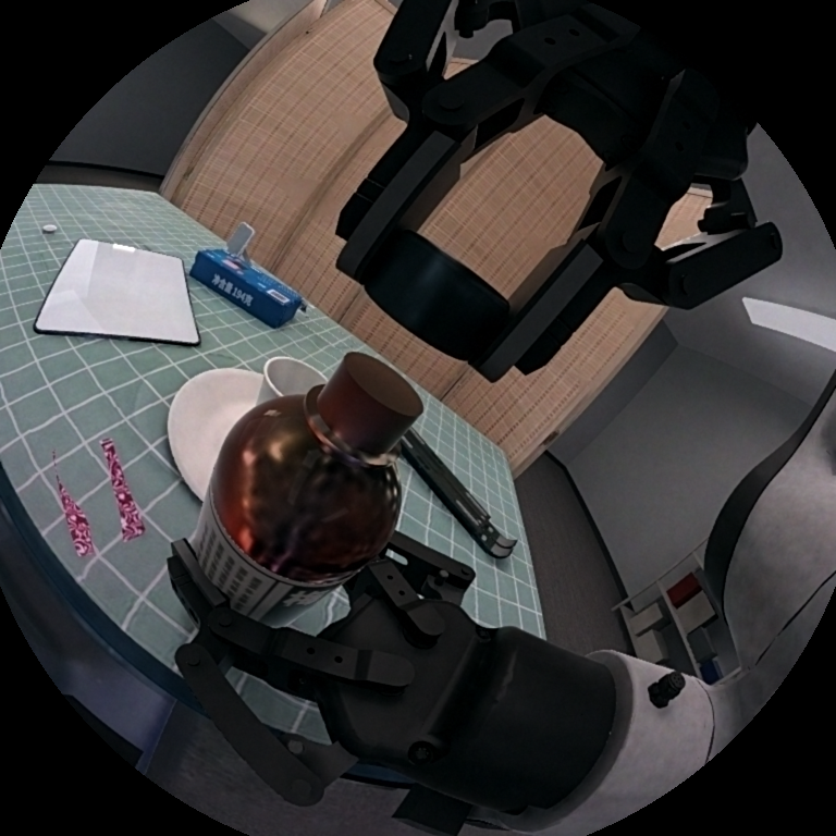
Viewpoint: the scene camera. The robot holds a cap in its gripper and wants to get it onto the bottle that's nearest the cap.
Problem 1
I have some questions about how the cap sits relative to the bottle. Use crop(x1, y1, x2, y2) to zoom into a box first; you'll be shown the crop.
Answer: crop(270, 200, 540, 470)
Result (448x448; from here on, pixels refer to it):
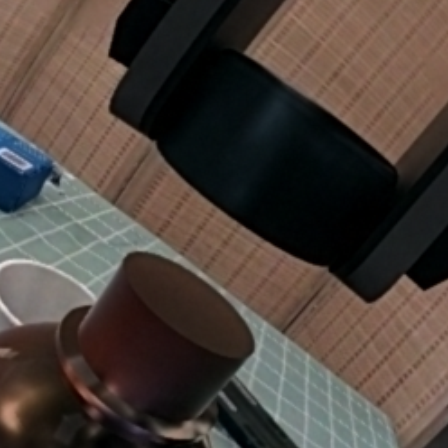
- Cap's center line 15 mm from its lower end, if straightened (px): (312, 116)
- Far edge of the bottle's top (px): (206, 280)
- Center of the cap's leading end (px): (246, 198)
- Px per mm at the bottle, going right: 6.4
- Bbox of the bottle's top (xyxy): [123, 251, 255, 358]
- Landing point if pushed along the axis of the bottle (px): (174, 292)
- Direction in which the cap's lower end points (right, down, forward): [-0.58, 0.69, 0.43]
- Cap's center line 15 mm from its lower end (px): (310, 114)

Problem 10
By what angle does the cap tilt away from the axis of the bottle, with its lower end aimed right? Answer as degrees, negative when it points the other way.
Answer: 2

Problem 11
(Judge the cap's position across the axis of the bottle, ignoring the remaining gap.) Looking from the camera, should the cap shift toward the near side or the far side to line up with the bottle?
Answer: Far side

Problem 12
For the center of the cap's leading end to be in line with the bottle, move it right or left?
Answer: Right

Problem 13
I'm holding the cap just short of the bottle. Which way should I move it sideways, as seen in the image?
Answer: Right.
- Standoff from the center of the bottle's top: 18 mm

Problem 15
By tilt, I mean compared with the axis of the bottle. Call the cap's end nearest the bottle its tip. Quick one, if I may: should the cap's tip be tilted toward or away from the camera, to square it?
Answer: Toward

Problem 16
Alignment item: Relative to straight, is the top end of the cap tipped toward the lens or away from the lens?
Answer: The top end is tipped 3° toward the lens.
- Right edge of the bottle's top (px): (255, 349)
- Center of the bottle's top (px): (192, 301)
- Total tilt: 4 degrees
